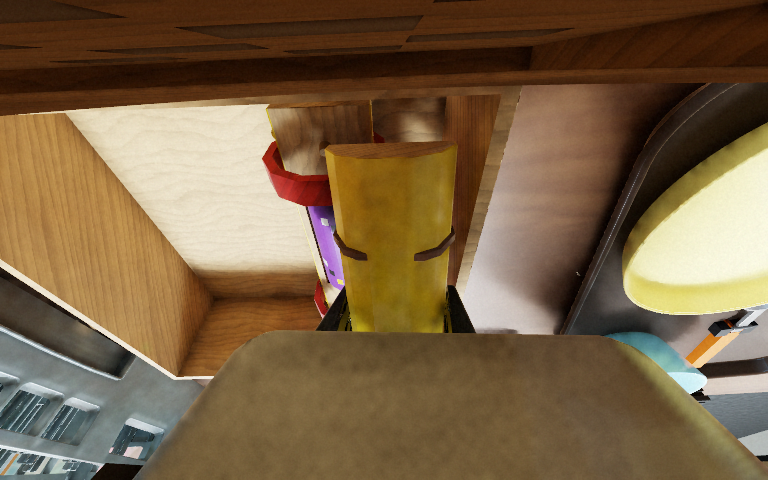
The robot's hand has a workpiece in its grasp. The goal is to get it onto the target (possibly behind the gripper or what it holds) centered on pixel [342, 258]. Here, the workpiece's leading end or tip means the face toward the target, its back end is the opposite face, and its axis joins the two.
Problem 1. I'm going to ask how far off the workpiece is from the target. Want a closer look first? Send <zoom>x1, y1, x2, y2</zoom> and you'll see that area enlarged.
<zoom>160, 50, 560, 450</zoom>
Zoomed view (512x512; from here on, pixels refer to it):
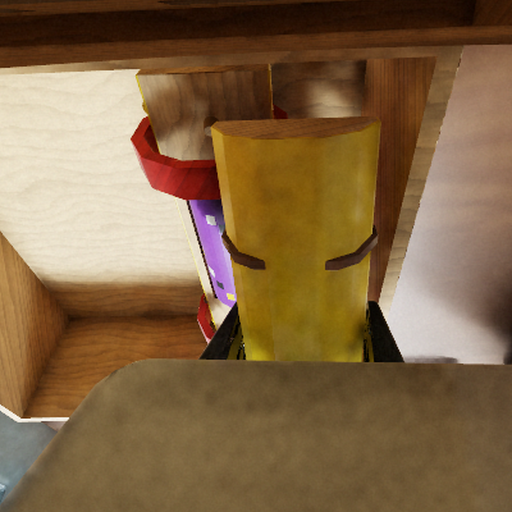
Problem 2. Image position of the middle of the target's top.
(232,267)
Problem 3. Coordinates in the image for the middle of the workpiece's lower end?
(302,332)
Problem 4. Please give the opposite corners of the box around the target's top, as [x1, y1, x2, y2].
[209, 209, 252, 310]
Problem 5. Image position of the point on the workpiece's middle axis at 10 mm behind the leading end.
(301,353)
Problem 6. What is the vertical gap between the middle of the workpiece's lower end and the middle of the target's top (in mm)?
32 mm
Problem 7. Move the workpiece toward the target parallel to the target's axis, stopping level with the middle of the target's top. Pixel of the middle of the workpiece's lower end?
(299,266)
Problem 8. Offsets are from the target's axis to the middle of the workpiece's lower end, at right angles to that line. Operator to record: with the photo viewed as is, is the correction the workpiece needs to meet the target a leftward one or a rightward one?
Leftward
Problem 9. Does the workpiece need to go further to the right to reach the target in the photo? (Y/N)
N
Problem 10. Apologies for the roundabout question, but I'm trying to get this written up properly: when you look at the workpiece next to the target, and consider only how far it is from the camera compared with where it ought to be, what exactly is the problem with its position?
It's too close to the camera
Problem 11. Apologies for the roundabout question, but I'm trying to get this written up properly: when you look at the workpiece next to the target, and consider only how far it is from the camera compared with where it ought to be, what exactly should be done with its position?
Move it farther from the camera
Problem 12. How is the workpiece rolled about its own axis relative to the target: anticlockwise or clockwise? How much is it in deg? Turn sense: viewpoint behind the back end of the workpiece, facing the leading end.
anticlockwise, 1.2°
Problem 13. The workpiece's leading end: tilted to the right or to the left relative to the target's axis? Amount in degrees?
right, 6.4°
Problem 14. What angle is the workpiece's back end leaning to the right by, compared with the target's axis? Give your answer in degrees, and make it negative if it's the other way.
-6.4
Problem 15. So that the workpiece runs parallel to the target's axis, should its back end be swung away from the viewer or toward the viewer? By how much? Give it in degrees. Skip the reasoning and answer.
away, 13.7°
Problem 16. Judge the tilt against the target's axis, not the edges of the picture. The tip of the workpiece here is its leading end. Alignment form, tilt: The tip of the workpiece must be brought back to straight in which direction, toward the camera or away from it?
The tip must be brought back 13.7° toward the camera.
